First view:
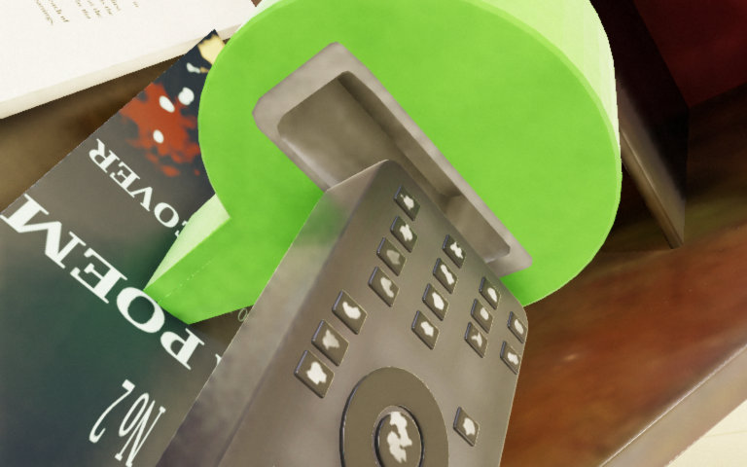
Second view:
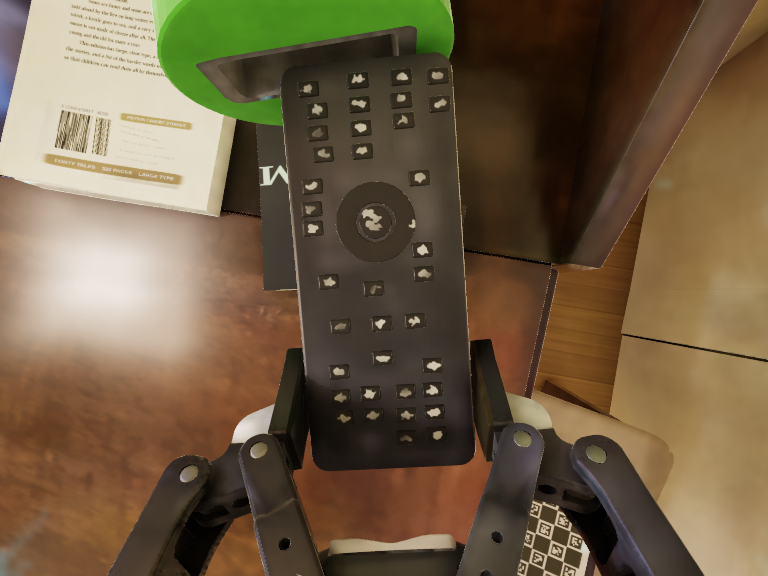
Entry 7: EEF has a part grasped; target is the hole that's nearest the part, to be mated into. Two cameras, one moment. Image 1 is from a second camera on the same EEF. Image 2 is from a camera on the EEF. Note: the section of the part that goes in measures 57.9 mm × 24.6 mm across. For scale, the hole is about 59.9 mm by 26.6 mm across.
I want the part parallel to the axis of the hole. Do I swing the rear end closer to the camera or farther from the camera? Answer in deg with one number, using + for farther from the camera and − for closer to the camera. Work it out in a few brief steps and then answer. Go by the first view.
If it were straight, the part would be seen about 47° from end-on
It's seen about 48° from end-on
Its rear end leans 48 - 47 = 1° farther from the camera, so its leading end points closer to the camera
So: -1
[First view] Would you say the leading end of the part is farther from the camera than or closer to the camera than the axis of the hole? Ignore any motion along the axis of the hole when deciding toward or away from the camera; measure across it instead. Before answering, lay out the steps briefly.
The first view: leading end at (430, 250), hole at (395, 191)
The second view: leading end at (366, 72), hole at (314, 69)
Let g be the gap along the axis, d the offset away from the first view's camera, and s the offset to the right in the first view
s ≈ 11.9 mm
In the first view it looks 11.2 mm out along the axis: 0.68 g + 0.74 d - 0.05 s = 11.2
In the second view it looks 18.2 mm across the axis (right is positive): 0.74 d + 0.67 s = 18.2
Solving: g = 2.3 mm, d = 13.8 mm
So: farther
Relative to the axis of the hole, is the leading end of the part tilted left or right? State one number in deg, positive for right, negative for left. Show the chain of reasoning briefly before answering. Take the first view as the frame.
Leading end at (430, 250)
50 mm back along its center line: (360, 430)
If it were straight, that would be at (386, 437)
The difference has a component of 26.5 px left
At about 5.25 px/mm, that's 26.5 / 5.25 = 5.0 mm
Its rear end leans asin(5.0 / 50) = 6° that way, so its leading end points right
So: 6
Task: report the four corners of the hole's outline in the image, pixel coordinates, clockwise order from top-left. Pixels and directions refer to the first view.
(268, 125), (350, 66), (514, 252), (429, 284)
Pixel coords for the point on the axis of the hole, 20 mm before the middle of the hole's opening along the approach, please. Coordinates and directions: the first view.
(375, 252)
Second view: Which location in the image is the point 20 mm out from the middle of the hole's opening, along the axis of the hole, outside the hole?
(321, 125)
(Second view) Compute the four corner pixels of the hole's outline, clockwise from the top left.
(214, 63), (397, 32), (399, 74), (244, 99)
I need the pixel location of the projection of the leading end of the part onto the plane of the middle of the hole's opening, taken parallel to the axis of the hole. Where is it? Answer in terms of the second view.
(365, 65)
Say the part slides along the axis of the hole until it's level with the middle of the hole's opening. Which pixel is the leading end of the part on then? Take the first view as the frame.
(432, 243)
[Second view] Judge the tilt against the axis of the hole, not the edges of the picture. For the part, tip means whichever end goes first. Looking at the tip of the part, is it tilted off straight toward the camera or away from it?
Toward
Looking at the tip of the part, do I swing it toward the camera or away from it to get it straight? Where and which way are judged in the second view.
Away
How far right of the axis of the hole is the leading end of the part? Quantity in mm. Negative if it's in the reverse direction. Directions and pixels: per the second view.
18.1
